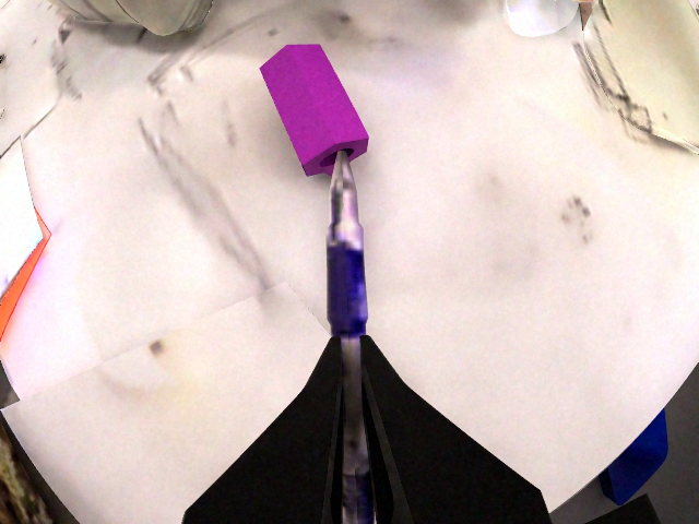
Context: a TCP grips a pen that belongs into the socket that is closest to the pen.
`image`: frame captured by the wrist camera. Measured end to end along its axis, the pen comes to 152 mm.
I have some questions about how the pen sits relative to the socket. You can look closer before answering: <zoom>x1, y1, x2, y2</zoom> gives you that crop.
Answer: <zoom>300, 80, 500, 280</zoom>
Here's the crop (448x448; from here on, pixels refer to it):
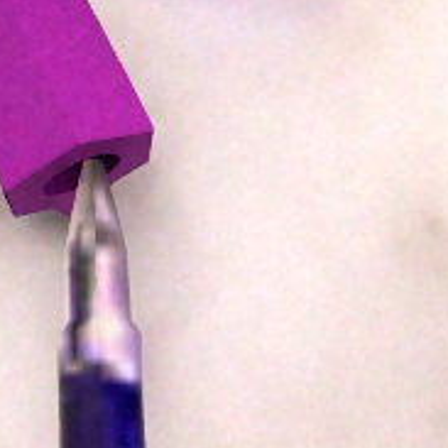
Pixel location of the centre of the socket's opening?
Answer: [81, 175]
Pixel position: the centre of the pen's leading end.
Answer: [93, 161]
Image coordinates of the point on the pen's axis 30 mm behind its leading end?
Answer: [101, 361]
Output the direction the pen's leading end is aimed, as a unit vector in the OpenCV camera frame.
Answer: [-0.04, -1.00, 0.03]
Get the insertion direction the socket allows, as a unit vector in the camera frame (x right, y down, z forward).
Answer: [-0.41, -0.91, 0.02]
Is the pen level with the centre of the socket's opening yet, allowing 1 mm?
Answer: Yes
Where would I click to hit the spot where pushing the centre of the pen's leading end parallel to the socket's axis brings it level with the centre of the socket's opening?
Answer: [90, 157]
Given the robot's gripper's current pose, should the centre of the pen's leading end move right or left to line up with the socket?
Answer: Left
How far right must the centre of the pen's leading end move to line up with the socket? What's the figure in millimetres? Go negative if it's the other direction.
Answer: -2.5
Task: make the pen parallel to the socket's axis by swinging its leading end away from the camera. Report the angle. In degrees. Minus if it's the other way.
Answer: -3
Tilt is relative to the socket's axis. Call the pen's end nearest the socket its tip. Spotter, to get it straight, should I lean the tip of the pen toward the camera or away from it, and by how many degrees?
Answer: Toward the camera, 3°
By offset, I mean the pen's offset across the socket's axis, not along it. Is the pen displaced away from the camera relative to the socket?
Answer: No
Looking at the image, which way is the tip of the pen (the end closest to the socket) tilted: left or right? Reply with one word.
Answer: right
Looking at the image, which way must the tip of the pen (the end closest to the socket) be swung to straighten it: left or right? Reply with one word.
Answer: left
